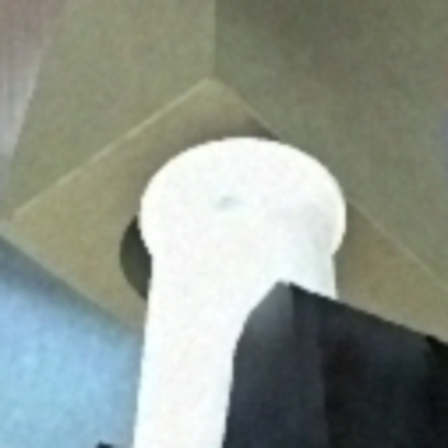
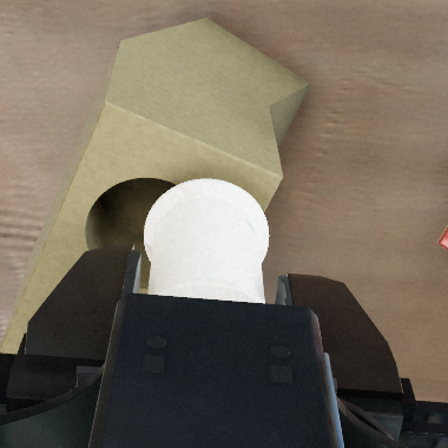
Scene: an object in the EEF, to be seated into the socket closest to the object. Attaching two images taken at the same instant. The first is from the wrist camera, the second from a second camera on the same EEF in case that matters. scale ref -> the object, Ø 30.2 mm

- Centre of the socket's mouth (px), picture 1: [216, 257]
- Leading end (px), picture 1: [243, 213]
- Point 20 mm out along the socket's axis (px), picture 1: [212, 370]
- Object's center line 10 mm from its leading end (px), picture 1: [243, 268]
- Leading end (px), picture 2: [206, 235]
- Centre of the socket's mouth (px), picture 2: [147, 234]
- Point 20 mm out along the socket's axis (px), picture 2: [143, 274]
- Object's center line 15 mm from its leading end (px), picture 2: [206, 264]
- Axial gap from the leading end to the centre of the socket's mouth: 4.3 mm
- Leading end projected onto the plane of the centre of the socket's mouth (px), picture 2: [206, 227]
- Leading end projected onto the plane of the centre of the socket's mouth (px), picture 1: [243, 192]
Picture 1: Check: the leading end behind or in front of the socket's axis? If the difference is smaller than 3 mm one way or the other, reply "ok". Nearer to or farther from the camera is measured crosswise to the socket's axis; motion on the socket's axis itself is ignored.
In front
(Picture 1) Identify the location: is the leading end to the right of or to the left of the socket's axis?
Right
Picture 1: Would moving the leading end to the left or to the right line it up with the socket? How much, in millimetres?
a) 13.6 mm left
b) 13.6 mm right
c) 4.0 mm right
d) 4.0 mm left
d
